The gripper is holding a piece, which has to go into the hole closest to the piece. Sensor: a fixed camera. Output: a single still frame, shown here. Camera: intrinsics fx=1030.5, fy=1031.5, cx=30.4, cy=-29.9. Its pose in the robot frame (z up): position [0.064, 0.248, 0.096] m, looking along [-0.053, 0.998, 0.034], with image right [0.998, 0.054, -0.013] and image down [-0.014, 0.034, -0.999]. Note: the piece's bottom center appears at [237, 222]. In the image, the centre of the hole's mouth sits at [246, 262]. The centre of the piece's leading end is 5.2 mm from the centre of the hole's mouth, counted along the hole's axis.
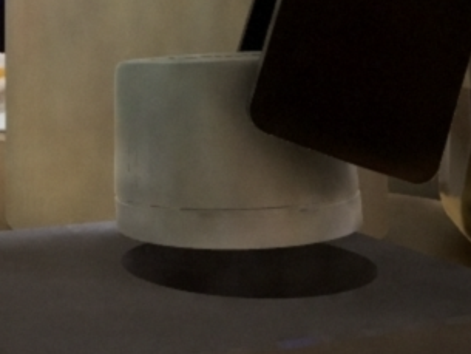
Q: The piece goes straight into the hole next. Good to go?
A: No. Swing the piece's rear end 3 degrees to the right, pivoting on its bottom. Shift the piece 1 mm to the right. Then guide it straight in.
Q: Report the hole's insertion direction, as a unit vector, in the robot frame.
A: [0.00, 0.00, -1.00]
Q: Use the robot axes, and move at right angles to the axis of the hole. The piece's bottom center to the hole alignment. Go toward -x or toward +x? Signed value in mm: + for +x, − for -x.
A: +1
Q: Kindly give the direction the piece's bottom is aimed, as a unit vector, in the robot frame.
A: [0.05, -0.02, -1.00]
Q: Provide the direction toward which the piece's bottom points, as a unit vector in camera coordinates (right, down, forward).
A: [0.06, 1.00, -0.05]
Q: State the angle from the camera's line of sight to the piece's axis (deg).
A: 79 degrees
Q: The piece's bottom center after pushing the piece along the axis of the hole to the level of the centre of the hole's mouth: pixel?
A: [238, 262]
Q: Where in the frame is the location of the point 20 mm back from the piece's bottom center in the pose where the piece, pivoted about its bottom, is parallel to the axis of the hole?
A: [234, 69]
